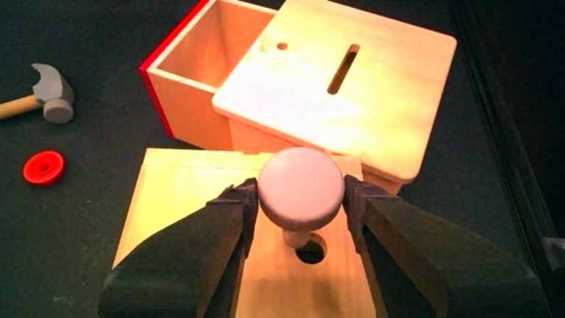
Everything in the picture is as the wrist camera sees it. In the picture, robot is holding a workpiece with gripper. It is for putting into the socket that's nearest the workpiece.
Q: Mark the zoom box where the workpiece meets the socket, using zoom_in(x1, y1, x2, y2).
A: zoom_in(230, 190, 340, 300)
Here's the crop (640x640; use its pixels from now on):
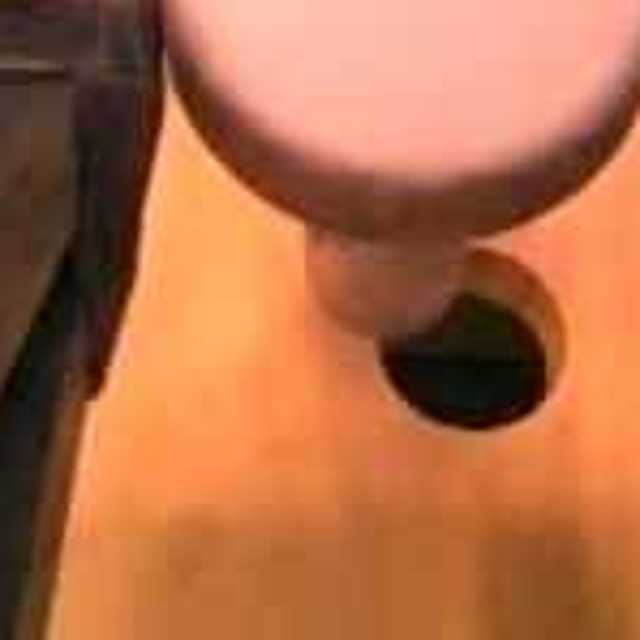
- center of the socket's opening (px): (472,336)
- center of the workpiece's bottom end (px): (382,265)
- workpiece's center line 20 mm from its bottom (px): (392,171)
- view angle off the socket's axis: 20°
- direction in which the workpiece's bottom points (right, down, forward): [-0.01, 0.55, 0.83]
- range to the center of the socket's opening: 18.9 cm
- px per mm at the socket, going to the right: 11.7
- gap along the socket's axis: 0.9 mm
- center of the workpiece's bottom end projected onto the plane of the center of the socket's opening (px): (382,268)
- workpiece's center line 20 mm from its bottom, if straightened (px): (395,174)
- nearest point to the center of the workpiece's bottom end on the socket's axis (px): (472,333)
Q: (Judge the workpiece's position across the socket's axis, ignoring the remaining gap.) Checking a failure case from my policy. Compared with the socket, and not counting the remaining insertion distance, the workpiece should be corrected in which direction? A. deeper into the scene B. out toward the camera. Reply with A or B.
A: B
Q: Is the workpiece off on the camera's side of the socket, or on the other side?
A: the other side
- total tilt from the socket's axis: 1°
